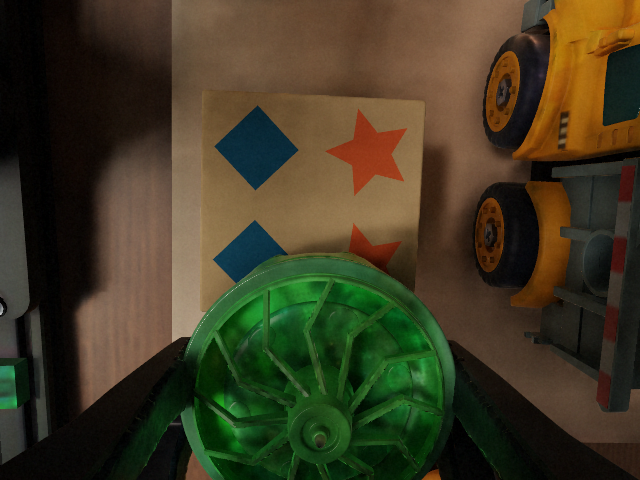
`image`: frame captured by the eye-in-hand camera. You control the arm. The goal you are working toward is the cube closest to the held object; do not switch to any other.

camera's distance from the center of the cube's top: 10.2 cm
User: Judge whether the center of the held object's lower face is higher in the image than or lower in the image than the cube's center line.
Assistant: lower
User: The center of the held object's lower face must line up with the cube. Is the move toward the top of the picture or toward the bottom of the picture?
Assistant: up
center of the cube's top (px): (311, 207)
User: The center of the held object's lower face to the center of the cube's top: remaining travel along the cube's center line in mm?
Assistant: Hard to tell when looking along the axis: about 0 to 4 mm. A look from the side would help.
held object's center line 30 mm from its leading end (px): (319, 420)
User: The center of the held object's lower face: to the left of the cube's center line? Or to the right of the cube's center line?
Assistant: right
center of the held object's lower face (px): (317, 354)
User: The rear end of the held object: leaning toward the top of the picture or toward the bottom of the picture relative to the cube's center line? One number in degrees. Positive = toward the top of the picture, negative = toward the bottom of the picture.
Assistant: -1
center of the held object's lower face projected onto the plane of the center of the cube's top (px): (317, 353)
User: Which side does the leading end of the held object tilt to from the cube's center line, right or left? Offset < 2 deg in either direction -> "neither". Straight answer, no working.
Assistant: neither
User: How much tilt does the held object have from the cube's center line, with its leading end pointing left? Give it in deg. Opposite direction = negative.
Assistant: -1
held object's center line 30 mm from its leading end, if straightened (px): (323, 419)
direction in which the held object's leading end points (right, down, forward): [-0.02, -0.12, 0.99]
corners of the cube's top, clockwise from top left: (199, 87), (429, 98), (415, 320), (197, 313)
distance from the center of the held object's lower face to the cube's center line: 33 mm
